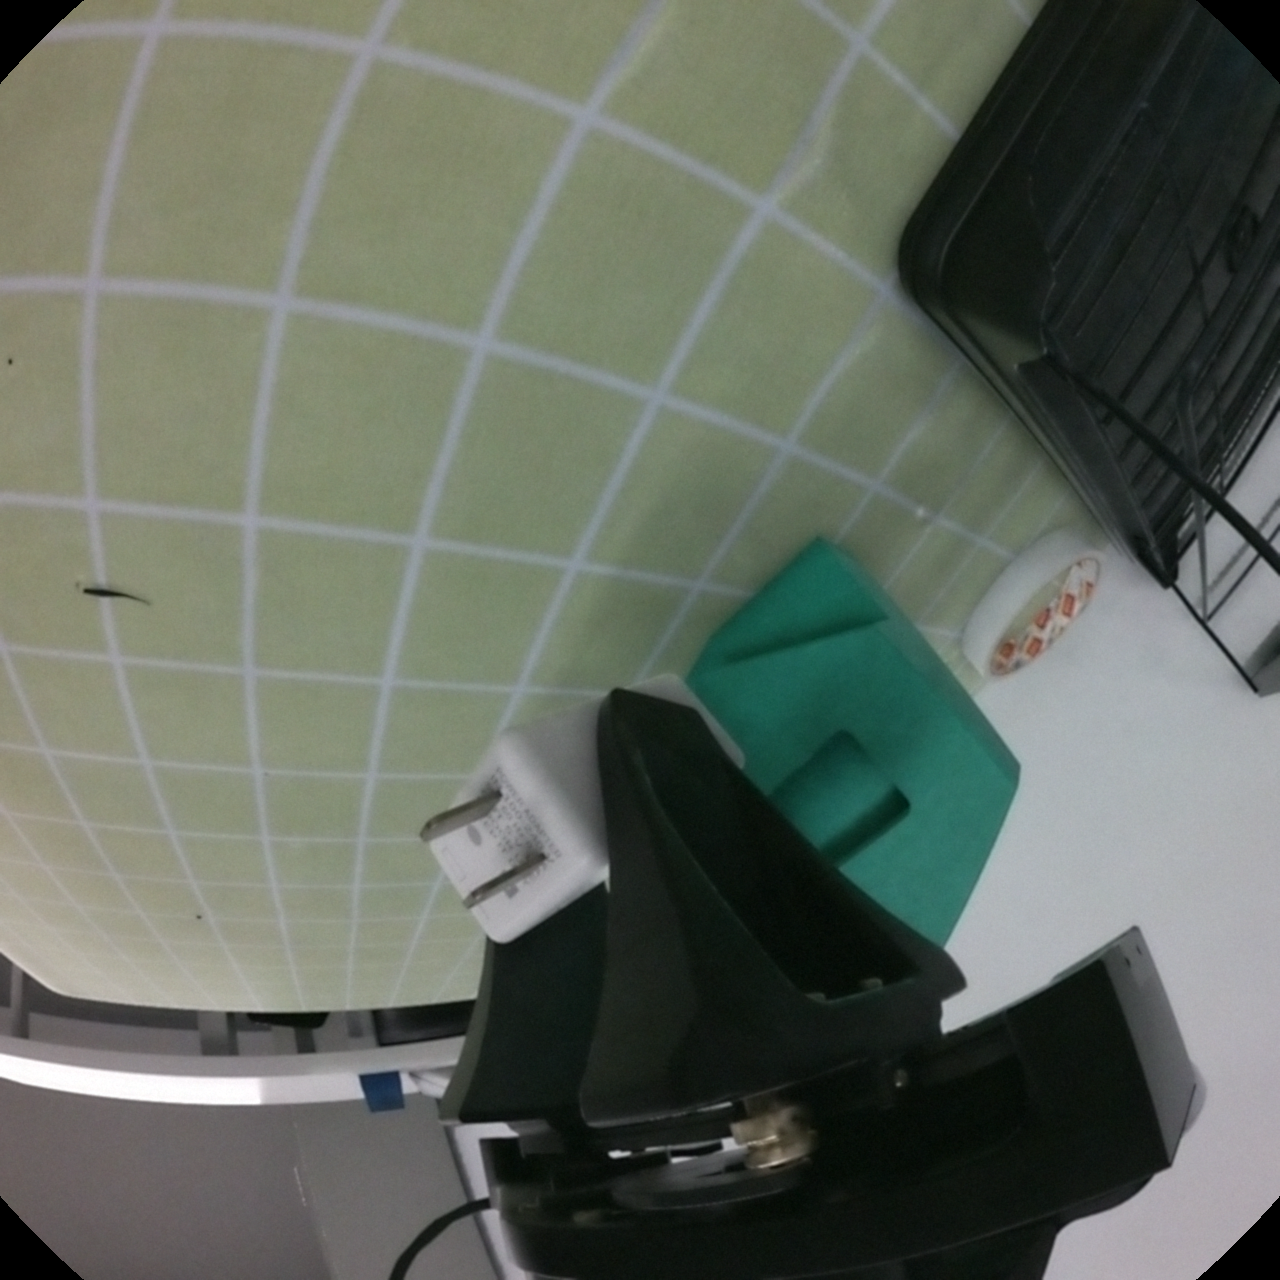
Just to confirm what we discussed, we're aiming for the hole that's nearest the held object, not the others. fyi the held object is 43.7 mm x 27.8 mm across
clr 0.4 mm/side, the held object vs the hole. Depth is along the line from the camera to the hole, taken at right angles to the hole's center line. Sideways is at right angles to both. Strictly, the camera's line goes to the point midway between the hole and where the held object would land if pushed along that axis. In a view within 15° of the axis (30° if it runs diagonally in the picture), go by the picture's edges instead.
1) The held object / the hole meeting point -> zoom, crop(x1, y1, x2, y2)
crop(300, 400, 1030, 1130)
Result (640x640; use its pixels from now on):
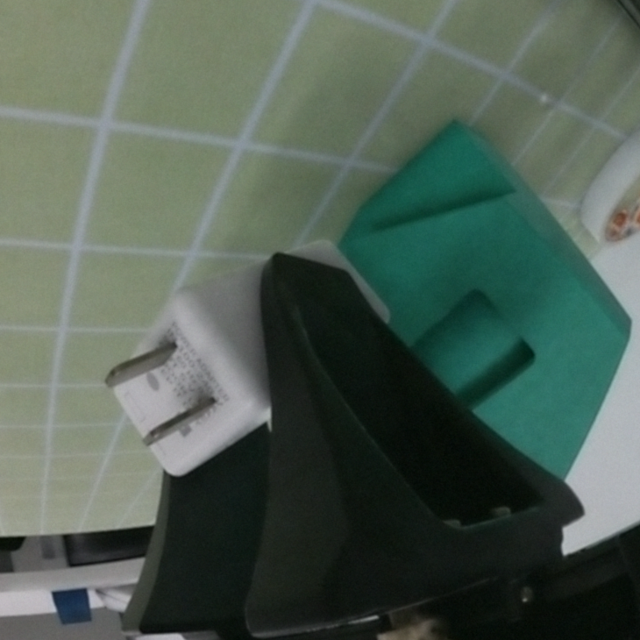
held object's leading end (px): (316, 320)
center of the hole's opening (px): (455, 365)
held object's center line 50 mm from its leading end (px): (181, 391)
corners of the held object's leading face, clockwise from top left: (330, 236), (395, 313), (303, 391), (252, 324)
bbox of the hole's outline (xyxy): [381, 284, 540, 436]
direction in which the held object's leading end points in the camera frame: [0.58, -0.14, 0.80]
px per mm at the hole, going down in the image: 3.2
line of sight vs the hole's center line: 30°
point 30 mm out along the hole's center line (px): (412, 406)
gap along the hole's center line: 27.6 mm
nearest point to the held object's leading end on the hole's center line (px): (416, 403)
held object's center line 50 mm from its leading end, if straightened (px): (174, 379)
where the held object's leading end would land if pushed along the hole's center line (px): (367, 297)
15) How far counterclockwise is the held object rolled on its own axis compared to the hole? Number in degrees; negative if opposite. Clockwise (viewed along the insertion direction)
-2
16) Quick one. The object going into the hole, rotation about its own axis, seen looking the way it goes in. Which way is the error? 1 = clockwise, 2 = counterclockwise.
1
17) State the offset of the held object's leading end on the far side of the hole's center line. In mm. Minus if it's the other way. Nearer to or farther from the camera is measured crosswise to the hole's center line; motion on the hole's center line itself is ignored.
13.1
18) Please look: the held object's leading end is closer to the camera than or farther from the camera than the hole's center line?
farther
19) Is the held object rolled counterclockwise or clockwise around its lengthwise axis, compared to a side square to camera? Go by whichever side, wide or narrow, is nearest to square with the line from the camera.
counterclockwise
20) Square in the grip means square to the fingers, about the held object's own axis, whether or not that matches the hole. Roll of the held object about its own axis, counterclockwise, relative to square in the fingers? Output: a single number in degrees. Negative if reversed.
-1
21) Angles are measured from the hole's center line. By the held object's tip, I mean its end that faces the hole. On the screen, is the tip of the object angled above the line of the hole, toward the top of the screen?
Yes
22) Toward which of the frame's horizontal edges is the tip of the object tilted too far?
Toward the top edge
